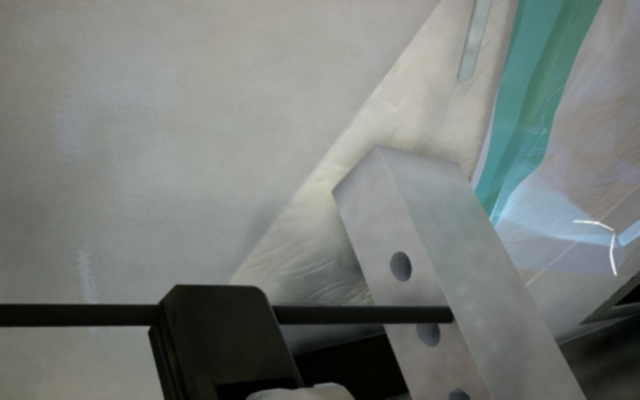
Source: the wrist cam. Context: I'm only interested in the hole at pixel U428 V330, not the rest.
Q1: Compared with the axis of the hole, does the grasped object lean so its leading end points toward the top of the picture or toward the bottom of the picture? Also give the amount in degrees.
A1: 0°
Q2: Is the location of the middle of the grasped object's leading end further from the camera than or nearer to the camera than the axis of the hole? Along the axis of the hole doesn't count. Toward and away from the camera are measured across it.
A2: Nearer
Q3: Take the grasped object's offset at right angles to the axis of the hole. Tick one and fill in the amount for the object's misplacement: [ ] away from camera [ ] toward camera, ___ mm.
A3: Toward camera, 7.2 mm
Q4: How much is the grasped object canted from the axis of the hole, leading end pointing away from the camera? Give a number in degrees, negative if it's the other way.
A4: 1
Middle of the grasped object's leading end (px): [447, 314]
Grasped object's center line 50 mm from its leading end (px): [300, 315]
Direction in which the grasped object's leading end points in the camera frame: [0.77, 0.12, 0.63]
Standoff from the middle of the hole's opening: 0.3 mm
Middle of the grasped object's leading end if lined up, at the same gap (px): [427, 330]
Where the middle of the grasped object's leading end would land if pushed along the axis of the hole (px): [447, 314]
